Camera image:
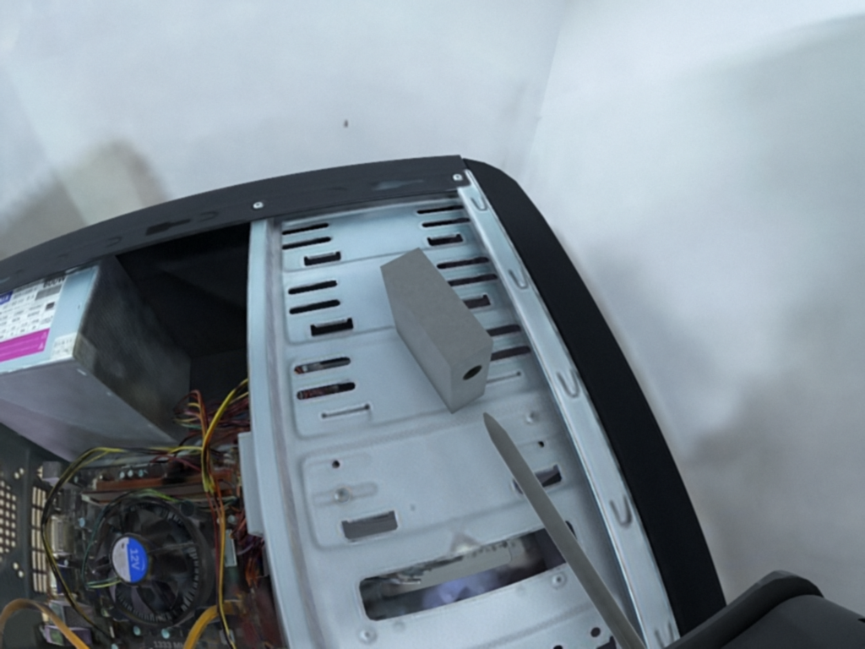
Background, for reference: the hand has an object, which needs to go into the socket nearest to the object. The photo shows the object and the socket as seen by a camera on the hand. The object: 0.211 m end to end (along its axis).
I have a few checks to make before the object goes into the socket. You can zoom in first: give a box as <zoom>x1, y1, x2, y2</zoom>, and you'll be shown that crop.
<zoom>400, 340, 570, 510</zoom>
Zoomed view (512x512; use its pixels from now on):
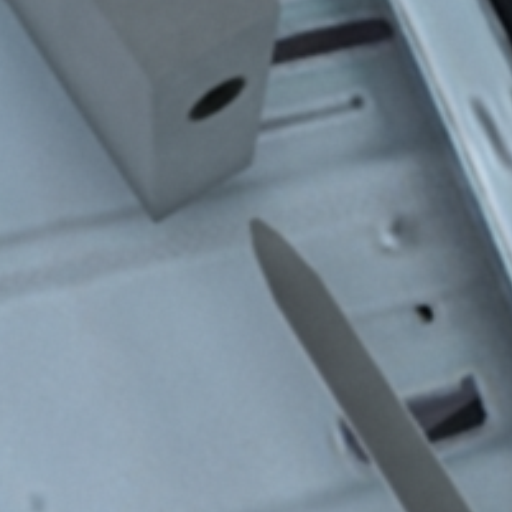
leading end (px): [253, 221]
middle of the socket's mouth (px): [217, 99]
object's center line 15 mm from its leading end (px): [329, 341]
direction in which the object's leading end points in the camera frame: [-0.43, -0.67, 0.61]
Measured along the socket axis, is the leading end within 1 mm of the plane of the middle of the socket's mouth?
no
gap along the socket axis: 14 mm
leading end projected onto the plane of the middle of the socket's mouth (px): [175, 112]
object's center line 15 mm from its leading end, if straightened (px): [338, 340]
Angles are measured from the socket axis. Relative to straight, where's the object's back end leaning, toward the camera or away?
It's leaning toward the camera.
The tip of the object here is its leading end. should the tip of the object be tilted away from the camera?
no
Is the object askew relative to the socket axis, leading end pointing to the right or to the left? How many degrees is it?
right, 3 deg
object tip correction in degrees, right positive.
-3
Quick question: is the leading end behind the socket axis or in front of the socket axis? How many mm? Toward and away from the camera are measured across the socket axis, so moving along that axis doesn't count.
in front, 5 mm
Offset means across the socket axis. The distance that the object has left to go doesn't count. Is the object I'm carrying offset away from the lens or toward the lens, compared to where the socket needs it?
It's offset toward the lens.
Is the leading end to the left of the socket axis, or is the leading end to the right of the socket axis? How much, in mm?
left, 4 mm
